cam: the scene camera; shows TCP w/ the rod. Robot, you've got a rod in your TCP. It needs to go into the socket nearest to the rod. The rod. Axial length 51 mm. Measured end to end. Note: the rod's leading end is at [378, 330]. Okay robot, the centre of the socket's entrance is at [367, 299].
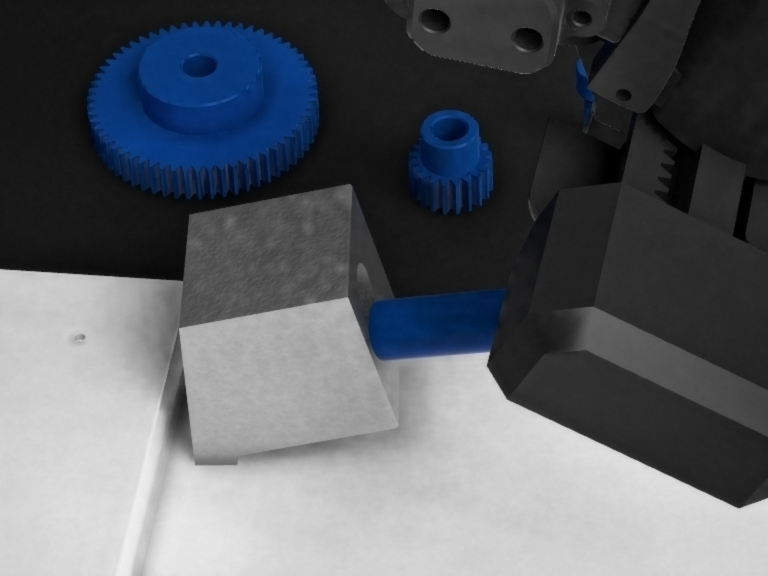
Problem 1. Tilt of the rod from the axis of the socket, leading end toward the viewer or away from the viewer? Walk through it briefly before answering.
If it were straight, the rod would be seen about 78° from end-on
It's seen about 68° from end-on
Its rear end leans 78 - 68 = 10° toward the viewer, so its leading end points away from the viewer
Answer: Away
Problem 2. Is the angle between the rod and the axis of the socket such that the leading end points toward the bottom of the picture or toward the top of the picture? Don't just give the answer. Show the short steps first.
Leading end at [378, 330]
20 mm back along its center line: [457, 324]
If it were straight, that would be at [460, 315]
The difference has a component of 7.4 px toward the bottom of the picture
At about 4.31 px/mm, that's 7.4 / 4.31 = 1.7 mm
Its rear end leans asin(1.7 / 20) = 5° that way, so its leading end points toward the top of the picture
Answer: Up
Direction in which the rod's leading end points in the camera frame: [-0.92, 0.08, 0.38]
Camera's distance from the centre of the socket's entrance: 72.5 cm
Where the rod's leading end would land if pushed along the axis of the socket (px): [371, 332]
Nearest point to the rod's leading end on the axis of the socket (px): [373, 298]
